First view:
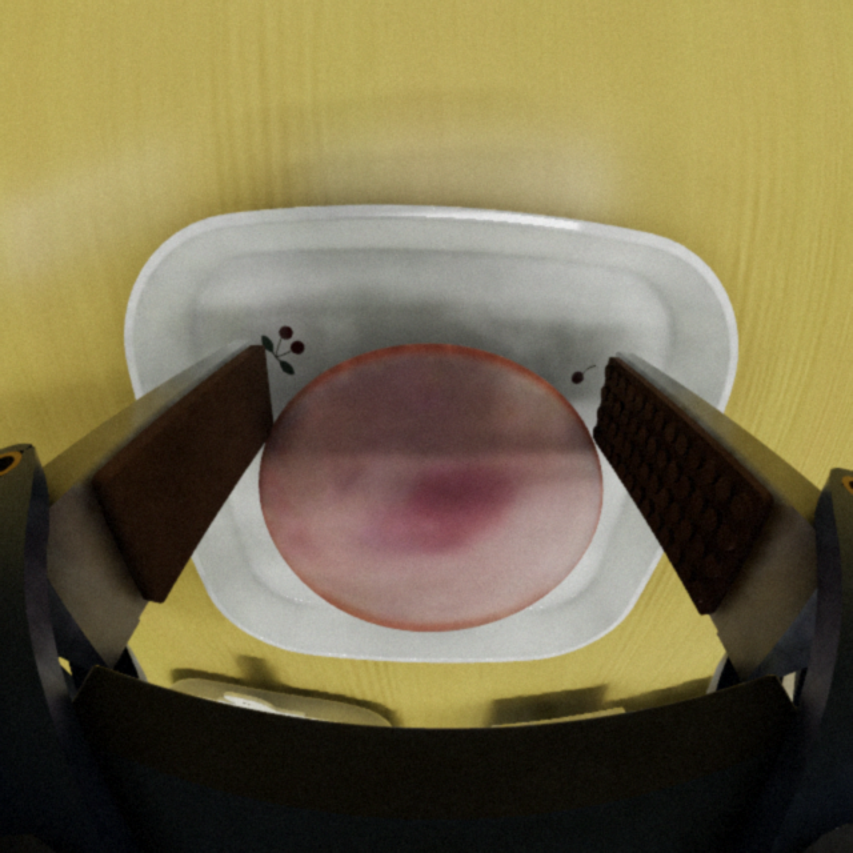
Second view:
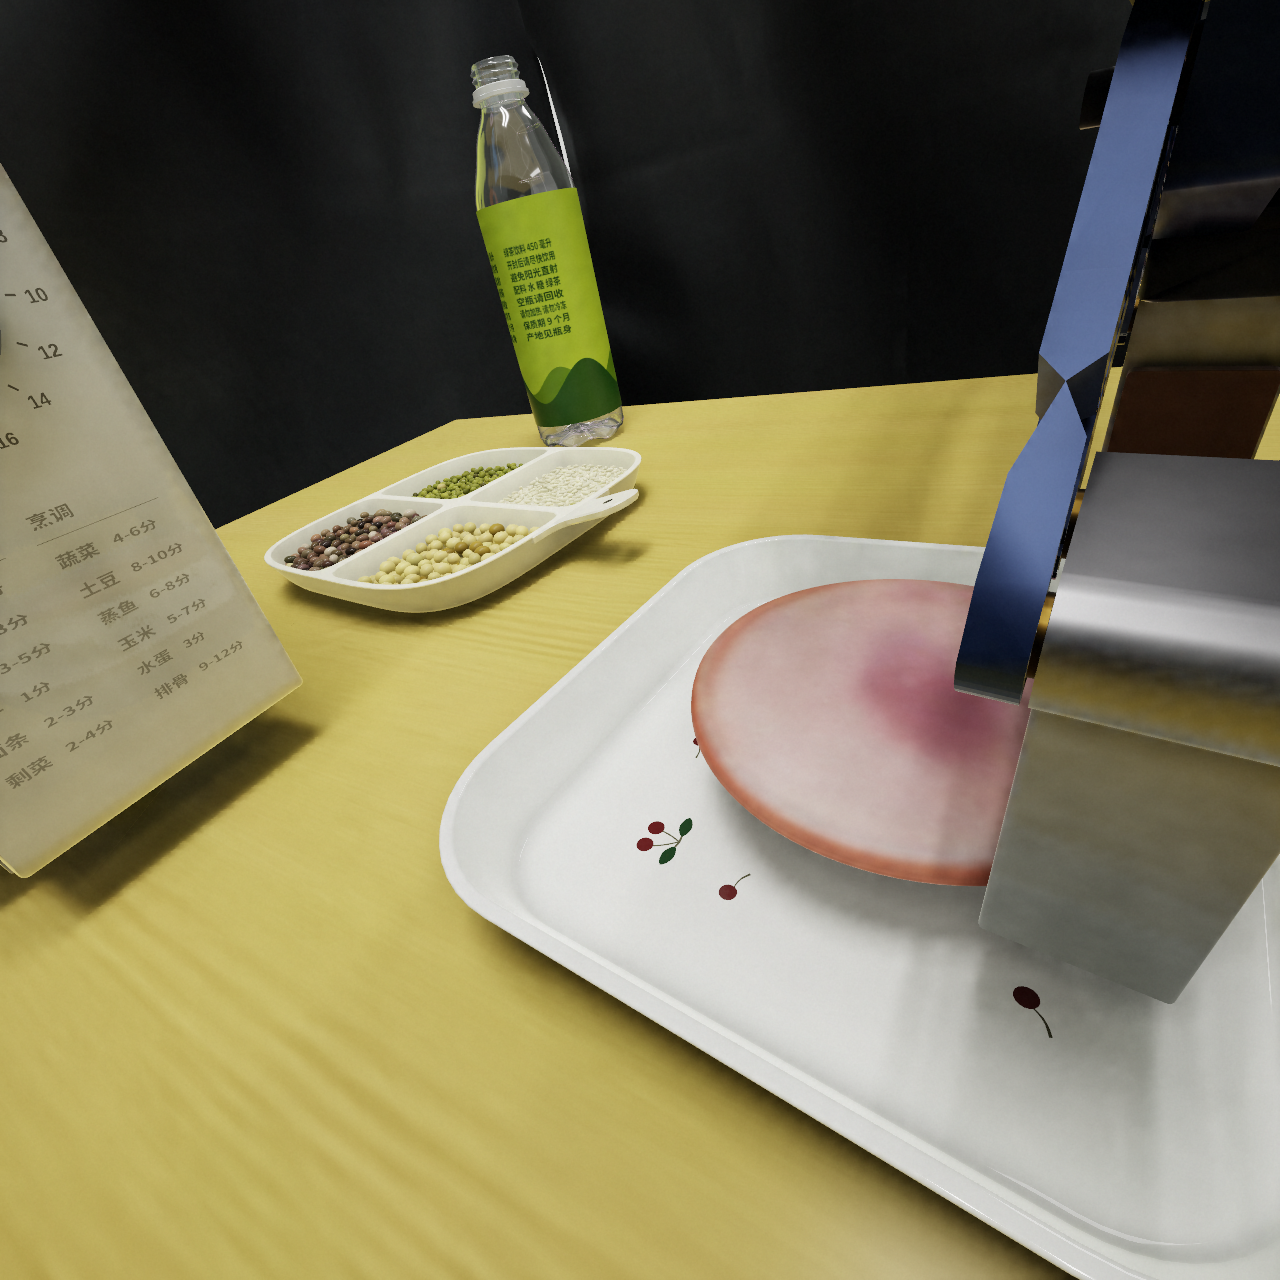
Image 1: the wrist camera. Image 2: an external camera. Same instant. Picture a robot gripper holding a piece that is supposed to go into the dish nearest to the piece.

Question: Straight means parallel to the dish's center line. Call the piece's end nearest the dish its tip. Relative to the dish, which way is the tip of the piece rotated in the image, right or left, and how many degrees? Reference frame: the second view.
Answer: Left, 4 degrees
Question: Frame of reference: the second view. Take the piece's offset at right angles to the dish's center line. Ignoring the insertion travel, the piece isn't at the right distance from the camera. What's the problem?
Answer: It's too close to the camera.
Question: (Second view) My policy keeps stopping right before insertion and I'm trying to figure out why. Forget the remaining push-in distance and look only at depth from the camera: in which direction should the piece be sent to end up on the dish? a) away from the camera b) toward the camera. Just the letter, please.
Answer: a
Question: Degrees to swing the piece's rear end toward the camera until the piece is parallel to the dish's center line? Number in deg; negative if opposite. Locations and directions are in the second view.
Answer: -1
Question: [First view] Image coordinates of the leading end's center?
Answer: (430, 514)
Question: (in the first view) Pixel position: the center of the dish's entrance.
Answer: (427, 522)
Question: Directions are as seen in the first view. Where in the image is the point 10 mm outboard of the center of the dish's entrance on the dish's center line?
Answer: (427, 550)
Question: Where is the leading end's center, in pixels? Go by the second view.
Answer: (907, 700)
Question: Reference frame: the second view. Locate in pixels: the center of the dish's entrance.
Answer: (878, 705)
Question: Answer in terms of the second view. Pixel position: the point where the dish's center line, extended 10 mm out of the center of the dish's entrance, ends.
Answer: (877, 666)
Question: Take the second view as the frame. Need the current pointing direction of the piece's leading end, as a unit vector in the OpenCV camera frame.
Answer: [0.13, 0.82, 0.56]
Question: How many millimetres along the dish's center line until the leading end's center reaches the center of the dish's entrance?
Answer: 3.4 mm
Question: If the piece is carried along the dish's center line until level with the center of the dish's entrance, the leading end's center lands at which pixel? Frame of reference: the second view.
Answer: (907, 713)
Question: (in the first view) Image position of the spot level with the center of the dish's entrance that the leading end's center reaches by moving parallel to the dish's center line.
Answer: (430, 505)
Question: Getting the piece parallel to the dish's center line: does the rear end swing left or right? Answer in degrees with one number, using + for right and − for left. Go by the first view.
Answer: 0
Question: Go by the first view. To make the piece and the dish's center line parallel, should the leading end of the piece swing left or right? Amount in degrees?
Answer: 0 degrees
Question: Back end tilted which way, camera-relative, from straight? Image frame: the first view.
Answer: Toward the camera.
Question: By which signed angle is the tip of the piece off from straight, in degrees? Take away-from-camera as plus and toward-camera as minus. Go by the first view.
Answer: +5°
